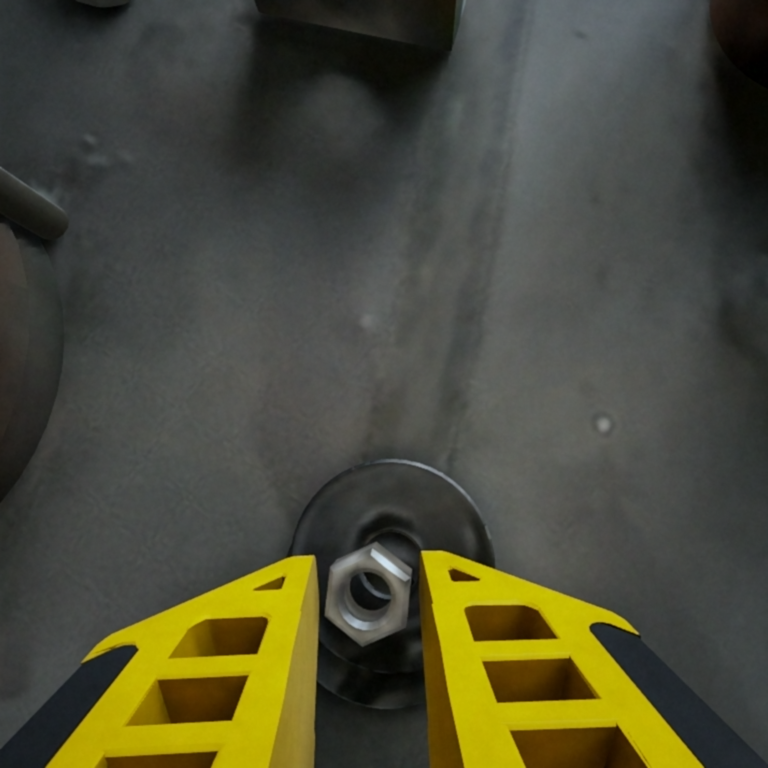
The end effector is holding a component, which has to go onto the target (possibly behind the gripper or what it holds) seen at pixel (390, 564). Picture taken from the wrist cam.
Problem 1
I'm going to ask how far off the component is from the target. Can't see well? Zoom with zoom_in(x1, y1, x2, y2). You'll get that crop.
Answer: zoom_in(100, 298, 570, 768)
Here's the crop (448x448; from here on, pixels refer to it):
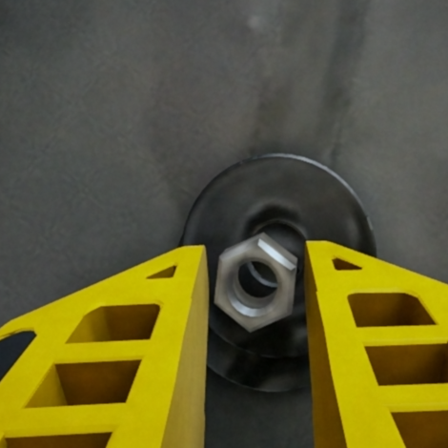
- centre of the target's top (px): [277, 253]
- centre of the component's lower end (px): [259, 275]
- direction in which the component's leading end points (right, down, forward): [0.10, 0.13, 0.99]
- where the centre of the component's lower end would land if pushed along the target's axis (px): [261, 268]
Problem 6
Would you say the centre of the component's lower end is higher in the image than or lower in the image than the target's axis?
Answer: lower
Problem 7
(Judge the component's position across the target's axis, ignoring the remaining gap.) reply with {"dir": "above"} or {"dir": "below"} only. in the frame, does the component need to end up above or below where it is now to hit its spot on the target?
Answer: {"dir": "above"}
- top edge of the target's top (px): [277, 153]
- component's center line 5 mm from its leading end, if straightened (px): [256, 282]
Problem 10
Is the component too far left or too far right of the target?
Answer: left
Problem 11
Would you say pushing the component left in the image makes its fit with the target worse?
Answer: Yes
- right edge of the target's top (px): [377, 255]
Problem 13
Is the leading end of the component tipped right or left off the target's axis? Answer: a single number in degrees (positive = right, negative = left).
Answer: 2
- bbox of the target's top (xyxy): [180, 154, 377, 358]
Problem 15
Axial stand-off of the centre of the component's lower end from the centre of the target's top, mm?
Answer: Unclear from nearly end-on: roughly 3 to 15 mm. A side view would settle it.
